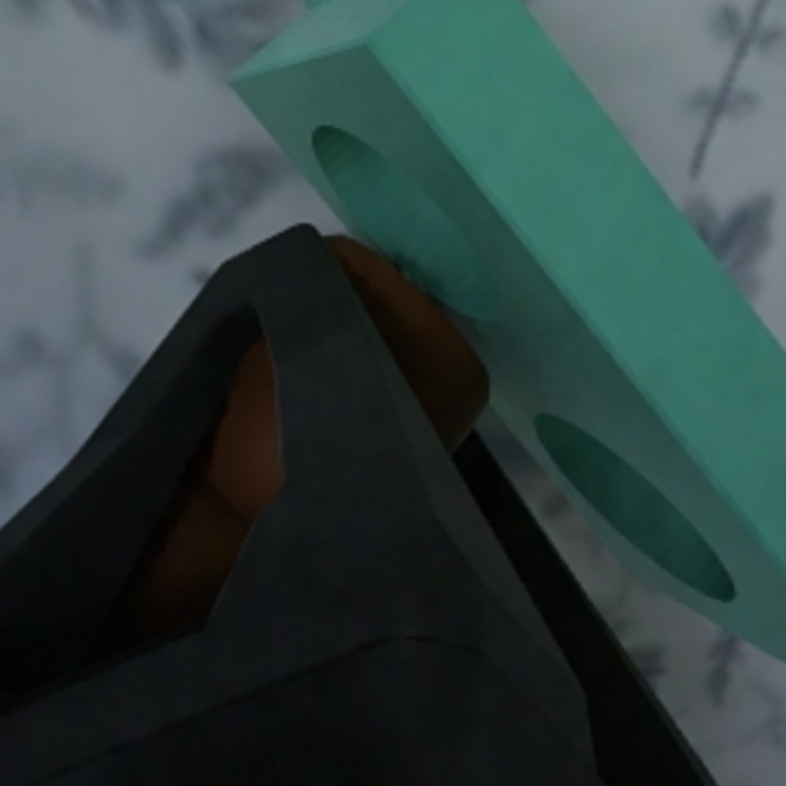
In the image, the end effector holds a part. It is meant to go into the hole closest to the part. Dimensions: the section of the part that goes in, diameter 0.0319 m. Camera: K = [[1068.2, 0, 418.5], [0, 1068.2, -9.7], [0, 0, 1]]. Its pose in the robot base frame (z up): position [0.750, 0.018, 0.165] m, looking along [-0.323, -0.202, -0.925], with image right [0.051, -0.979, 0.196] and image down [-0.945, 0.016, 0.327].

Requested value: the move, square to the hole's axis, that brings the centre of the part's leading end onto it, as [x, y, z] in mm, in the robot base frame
[13.3, 5.4, 4.8]
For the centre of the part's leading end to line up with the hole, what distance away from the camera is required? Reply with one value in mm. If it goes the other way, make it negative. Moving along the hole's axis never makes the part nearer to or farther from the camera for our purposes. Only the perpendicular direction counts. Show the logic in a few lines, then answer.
Leading end at [410, 309], hole at [401, 224]
Gap along the axis ≈ 3.8 mm
Pushed straight in, it lands at [430, 288]
Its miss has a component of 24.7 px farther from the camera
Scale that way ≈ 1.96 px/mm
Offset = 24.7 / 1.96 = 12.6 mm
Answer: -12.6
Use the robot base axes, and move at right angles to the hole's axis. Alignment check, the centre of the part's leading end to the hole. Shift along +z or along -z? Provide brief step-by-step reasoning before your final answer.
Move right ≈ -8.4 mm, along [-0.56, -0.65, 0.52]
Move farther from the camera ≈ -12.6 mm, along [-0.68, 0.00, -0.73]
z: -8.4 × 0.52 + -12.6 × -0.73 = 4.8 mm
Answer: +z
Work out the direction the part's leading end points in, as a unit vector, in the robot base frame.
[0.51, -0.74, -0.43]
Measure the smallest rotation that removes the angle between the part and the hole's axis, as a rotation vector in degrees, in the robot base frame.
[0, 2, -2]
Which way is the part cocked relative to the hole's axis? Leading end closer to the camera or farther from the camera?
Closer
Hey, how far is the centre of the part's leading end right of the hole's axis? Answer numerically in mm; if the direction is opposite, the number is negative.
+8.4
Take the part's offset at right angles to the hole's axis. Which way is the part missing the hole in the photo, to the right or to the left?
It's missing it to the right.
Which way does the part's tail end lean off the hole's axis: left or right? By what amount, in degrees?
1° right
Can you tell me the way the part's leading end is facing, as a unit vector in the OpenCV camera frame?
[0.67, -0.64, 0.38]
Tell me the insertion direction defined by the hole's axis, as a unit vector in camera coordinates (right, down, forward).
[0.68, -0.60, 0.41]
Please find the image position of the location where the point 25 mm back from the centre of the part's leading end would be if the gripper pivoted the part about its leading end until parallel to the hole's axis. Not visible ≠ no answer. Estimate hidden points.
[273, 455]
